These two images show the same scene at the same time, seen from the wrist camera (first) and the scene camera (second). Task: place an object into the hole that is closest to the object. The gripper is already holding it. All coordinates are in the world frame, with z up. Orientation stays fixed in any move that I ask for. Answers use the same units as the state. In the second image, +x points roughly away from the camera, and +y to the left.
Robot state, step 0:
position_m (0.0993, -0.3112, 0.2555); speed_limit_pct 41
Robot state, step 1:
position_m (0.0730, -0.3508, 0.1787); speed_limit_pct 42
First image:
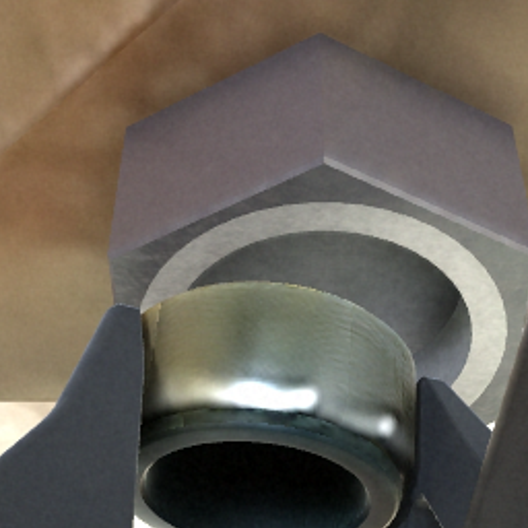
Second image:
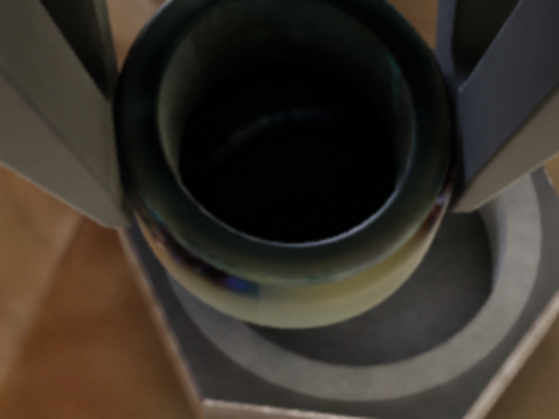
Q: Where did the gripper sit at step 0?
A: (0.0993, -0.3112, 0.2555)
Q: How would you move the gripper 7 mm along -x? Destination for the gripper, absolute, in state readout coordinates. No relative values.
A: (0.0660, -0.3508, 0.1787)
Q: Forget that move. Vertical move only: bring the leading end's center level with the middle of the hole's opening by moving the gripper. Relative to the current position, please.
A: (0.0000, 0.0000, -0.0072)
